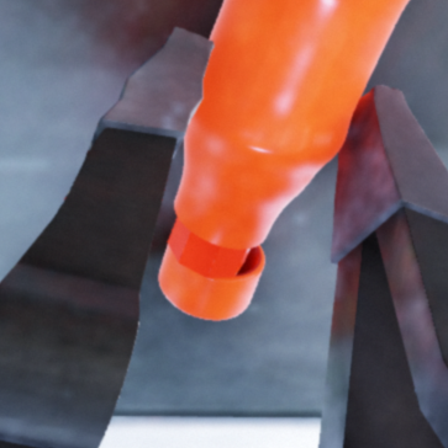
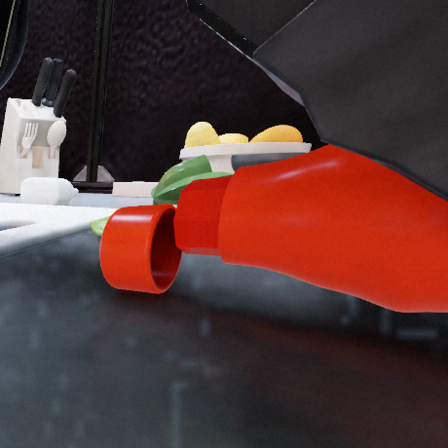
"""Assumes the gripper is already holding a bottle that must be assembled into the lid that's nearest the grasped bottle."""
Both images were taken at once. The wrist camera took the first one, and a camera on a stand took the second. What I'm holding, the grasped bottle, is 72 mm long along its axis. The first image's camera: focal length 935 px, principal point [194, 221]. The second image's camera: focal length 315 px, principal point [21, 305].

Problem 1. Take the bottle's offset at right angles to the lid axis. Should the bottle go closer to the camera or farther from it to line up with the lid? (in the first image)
Farther
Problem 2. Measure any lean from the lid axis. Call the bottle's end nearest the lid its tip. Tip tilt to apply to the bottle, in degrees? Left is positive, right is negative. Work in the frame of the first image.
-3°
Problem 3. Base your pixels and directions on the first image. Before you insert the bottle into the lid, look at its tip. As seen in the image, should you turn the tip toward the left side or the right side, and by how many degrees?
The right side, 3 degrees
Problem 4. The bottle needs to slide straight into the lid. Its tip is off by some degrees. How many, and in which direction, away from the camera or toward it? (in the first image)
2 degrees, toward the camera.
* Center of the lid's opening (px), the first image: [218, 246]
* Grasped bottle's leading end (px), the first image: [205, 252]
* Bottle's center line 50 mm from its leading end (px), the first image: [301, 28]
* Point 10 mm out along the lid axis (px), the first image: [231, 208]
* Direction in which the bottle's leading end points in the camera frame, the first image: [-0.31, 0.77, 0.55]
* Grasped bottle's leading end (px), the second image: [189, 217]
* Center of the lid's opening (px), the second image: [167, 250]
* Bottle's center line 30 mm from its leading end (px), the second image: [393, 214]
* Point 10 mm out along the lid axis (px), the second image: [217, 251]
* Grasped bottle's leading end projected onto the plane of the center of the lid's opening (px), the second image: [175, 218]
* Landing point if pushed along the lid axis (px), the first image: [202, 264]
